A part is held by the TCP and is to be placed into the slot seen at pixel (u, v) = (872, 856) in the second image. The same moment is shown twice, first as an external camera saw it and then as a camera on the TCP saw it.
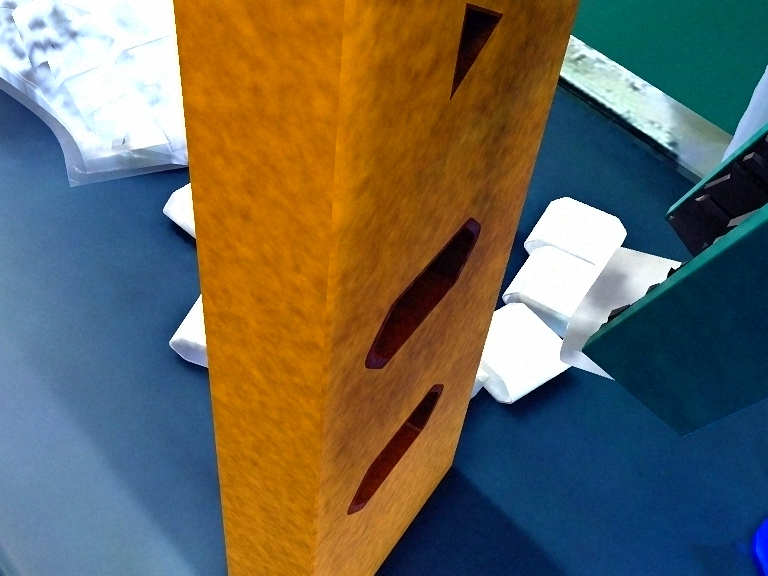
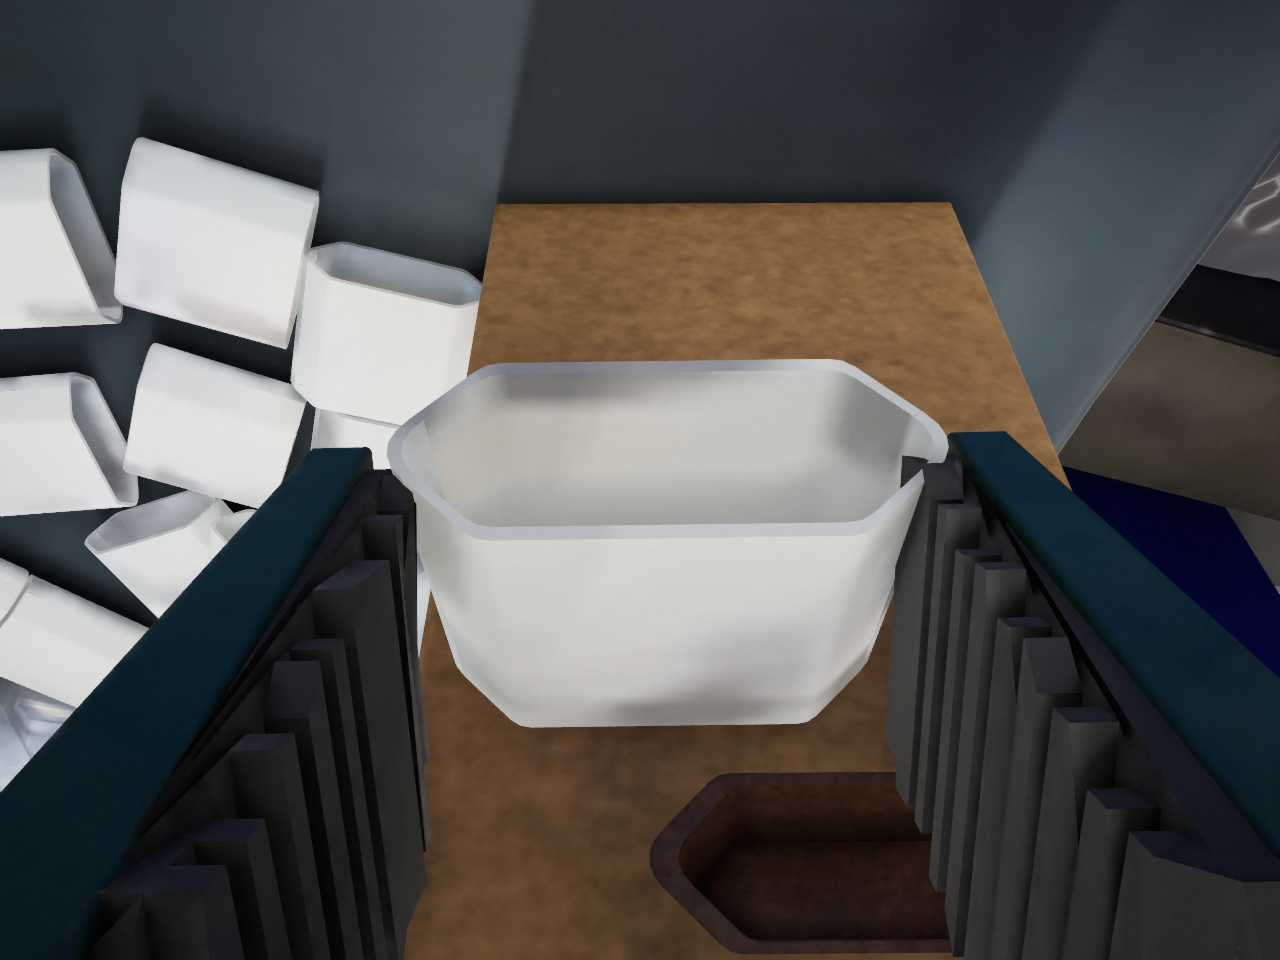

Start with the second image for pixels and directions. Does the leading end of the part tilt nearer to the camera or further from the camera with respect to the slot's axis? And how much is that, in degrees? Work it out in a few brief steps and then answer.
If it were straight, the part would be seen about 39° from end-on
It's seen about 25° from end-on
Its back end leans 39 - 25 = 14° nearer to the camera, so its leading end points further from the camera
=> 14° further

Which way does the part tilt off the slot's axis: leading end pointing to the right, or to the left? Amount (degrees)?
3° left
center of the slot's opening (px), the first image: (426, 292)
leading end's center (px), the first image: (593, 303)
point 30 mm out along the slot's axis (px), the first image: (559, 363)
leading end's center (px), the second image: (661, 653)
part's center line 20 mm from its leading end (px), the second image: (665, 535)
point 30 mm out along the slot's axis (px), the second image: (921, 669)
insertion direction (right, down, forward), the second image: [0.00, 0.74, 0.67]
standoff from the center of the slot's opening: 28.5 mm
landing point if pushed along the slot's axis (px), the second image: (658, 831)
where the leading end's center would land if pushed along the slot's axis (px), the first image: (475, 243)

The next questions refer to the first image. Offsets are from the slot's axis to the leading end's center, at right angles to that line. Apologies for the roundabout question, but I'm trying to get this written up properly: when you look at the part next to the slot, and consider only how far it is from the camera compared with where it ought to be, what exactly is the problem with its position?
It's too far from the camera
